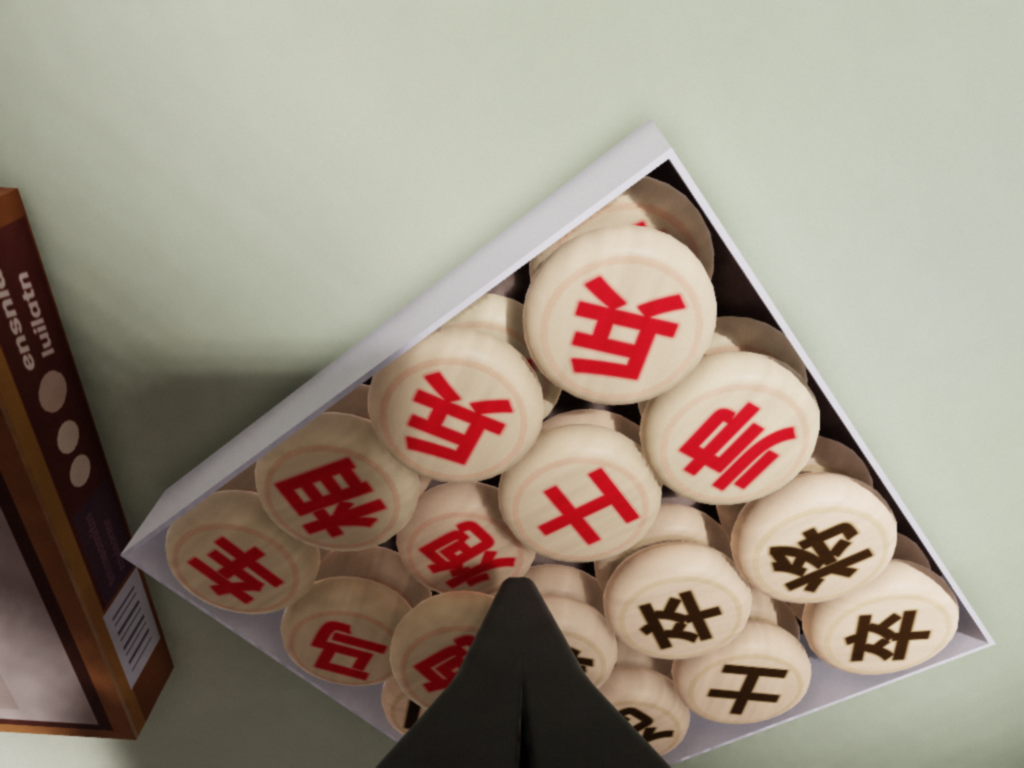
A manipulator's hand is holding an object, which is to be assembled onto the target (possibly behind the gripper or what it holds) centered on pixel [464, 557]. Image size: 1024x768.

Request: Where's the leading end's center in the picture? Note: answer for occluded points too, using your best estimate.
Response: (466, 638)

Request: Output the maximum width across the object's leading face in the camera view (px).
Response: 136 px

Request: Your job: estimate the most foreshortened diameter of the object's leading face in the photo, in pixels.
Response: 101 px

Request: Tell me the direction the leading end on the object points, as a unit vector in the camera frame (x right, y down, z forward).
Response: [0.02, -0.42, 0.91]

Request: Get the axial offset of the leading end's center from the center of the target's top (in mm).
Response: 8.7 mm

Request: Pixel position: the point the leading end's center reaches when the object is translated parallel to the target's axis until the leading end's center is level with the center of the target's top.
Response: (470, 601)

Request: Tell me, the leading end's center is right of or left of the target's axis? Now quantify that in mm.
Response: Right, 2.0 mm

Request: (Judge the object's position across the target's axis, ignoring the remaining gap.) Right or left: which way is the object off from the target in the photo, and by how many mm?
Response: Right, 2.0 mm

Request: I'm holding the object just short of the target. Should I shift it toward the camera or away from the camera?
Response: I should shift it toward the camera.

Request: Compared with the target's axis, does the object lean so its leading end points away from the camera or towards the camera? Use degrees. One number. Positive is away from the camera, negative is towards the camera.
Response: 7
